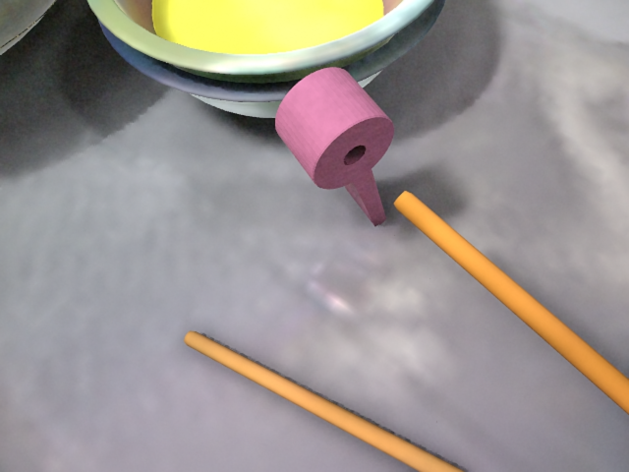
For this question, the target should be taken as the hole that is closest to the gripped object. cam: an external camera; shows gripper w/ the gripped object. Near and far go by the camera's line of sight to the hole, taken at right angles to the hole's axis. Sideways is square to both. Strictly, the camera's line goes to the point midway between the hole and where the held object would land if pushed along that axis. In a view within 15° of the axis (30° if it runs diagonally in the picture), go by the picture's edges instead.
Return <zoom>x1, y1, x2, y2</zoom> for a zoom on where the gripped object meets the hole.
<zoom>300, 110, 480, 290</zoom>
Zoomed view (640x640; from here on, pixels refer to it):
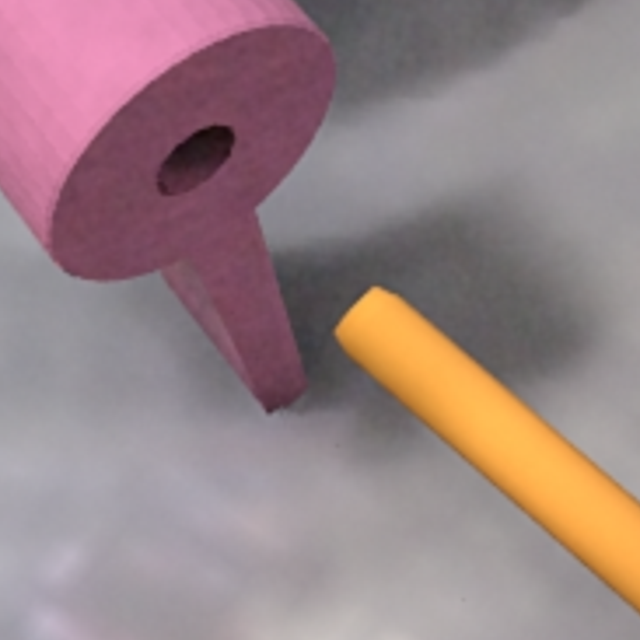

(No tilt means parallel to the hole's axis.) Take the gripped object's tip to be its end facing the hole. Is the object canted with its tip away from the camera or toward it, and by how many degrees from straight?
Tip toward the camera, 14°

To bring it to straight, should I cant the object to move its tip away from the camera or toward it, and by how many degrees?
Tip away from the camera, 14°

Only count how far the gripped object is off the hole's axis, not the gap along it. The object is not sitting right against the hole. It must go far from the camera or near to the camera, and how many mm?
Far from the camera, by 5.4 mm.

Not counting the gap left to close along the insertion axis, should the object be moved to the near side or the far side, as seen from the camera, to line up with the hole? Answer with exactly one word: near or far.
far

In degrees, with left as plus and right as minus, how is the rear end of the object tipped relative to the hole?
-9°

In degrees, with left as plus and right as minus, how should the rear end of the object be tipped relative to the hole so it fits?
+9°

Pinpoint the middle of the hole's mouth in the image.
(195,160)

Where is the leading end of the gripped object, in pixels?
(355,310)

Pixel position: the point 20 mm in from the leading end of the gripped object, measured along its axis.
(536,468)

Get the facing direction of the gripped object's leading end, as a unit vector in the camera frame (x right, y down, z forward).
[-0.71, -0.67, 0.20]

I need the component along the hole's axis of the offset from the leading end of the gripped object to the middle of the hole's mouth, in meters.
0.0239

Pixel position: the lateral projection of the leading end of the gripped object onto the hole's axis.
(346,346)
